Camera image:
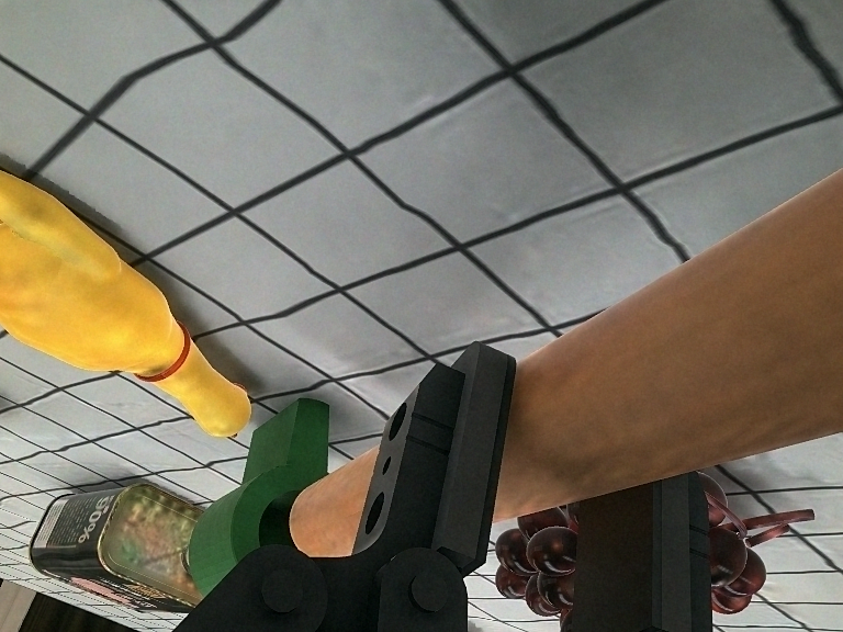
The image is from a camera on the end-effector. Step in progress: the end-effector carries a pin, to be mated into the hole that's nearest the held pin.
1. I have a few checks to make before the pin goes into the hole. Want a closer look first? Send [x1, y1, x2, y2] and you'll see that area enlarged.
[220, 402, 450, 632]
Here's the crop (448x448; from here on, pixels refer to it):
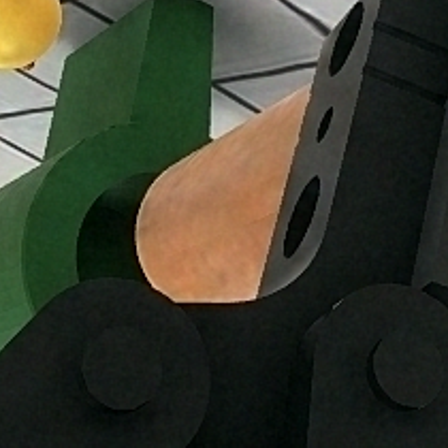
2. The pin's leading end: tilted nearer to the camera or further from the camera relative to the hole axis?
further
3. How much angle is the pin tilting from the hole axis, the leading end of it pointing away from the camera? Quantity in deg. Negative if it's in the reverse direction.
9.2
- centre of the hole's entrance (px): x=156, y=256
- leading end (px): x=212, y=234
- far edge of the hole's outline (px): x=229, y=228
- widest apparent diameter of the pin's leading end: 163 px
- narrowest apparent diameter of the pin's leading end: 155 px
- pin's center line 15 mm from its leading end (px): x=237, y=224
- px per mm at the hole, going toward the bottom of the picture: 5.8
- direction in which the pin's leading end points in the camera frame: [-0.35, 0.31, 0.88]
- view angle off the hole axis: 23.1 deg
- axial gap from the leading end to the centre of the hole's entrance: 25 mm
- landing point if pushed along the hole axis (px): x=156, y=256
